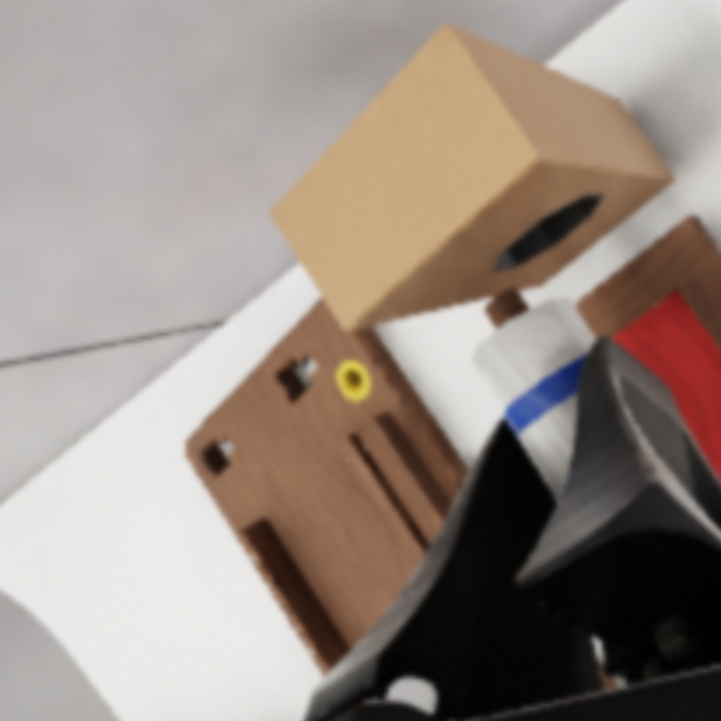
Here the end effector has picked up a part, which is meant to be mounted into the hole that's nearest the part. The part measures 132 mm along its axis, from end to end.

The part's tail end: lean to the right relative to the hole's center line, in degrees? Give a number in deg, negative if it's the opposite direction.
-1.1
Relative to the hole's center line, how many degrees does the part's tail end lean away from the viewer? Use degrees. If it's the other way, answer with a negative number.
-4.4
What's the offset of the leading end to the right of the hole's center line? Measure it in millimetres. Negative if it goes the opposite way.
-17
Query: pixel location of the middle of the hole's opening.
(548, 233)
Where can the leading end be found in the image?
(500, 299)
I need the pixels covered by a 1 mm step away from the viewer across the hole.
1.0
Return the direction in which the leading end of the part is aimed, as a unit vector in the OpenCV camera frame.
[-0.53, -0.83, 0.18]
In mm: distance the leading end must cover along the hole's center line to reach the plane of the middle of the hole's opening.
6 mm
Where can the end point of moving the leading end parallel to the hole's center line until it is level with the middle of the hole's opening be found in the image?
(484, 276)
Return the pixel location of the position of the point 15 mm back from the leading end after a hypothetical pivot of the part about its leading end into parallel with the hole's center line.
(537, 354)
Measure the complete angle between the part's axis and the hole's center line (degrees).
4.5
